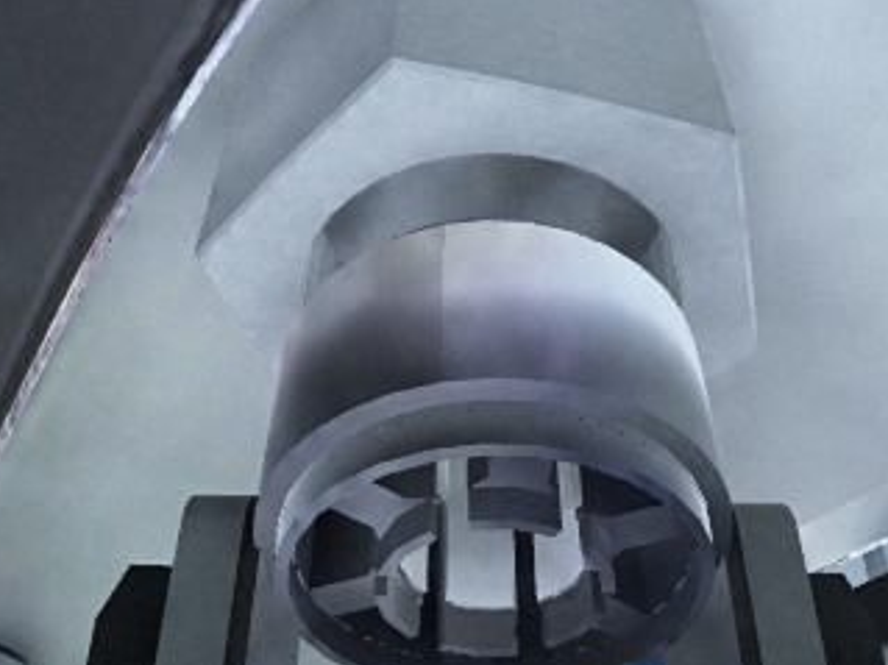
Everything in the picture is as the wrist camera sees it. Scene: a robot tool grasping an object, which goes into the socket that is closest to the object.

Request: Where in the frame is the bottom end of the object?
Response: (489, 367)
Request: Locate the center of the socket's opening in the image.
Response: (492, 303)
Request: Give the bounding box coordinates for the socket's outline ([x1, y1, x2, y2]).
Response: [301, 154, 684, 416]
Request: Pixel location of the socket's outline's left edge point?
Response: (302, 307)
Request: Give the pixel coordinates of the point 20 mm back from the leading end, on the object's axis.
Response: (493, 550)
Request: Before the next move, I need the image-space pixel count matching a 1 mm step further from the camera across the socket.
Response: 6.9
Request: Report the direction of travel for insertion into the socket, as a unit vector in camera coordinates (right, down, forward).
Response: [0.00, -0.88, 0.48]
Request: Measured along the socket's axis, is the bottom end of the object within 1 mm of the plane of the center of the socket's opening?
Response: No
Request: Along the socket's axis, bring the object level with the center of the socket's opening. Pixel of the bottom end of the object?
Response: (488, 274)
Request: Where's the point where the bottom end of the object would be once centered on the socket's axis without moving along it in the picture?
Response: (492, 396)
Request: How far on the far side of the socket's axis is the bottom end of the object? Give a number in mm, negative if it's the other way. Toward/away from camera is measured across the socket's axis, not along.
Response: -4
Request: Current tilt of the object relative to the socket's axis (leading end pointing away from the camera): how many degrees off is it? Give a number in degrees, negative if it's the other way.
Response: 8
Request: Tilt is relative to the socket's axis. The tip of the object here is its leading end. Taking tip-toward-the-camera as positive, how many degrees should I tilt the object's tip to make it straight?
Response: 8 degrees
